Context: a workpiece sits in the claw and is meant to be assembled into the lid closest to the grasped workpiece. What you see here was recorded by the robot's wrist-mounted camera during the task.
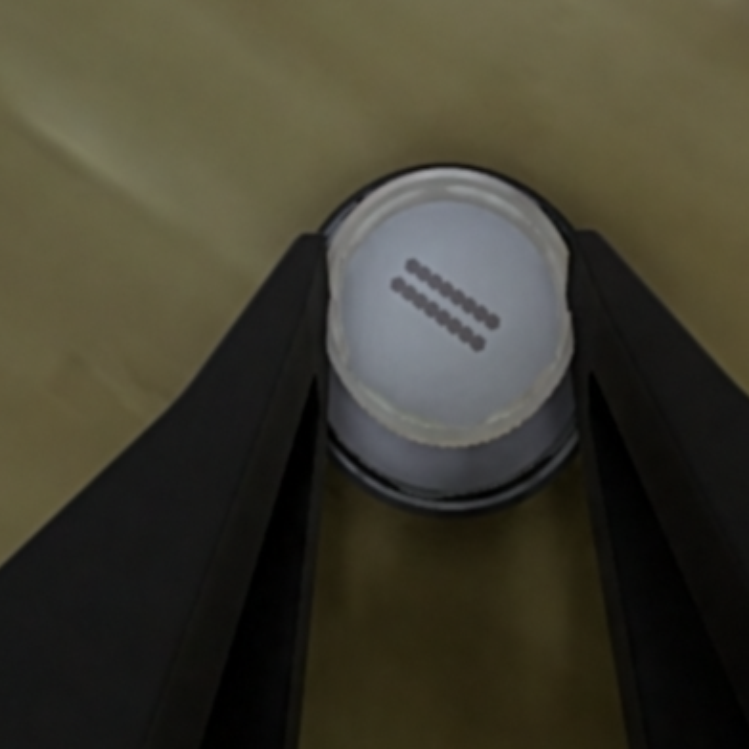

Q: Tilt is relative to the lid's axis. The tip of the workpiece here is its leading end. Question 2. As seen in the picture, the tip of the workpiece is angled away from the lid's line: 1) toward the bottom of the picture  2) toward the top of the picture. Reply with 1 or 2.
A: 1
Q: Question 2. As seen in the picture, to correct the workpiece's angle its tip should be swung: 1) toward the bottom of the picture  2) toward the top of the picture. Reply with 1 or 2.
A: 2
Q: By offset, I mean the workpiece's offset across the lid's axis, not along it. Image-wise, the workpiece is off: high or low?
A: High
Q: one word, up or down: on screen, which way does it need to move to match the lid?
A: down
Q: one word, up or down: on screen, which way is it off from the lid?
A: up
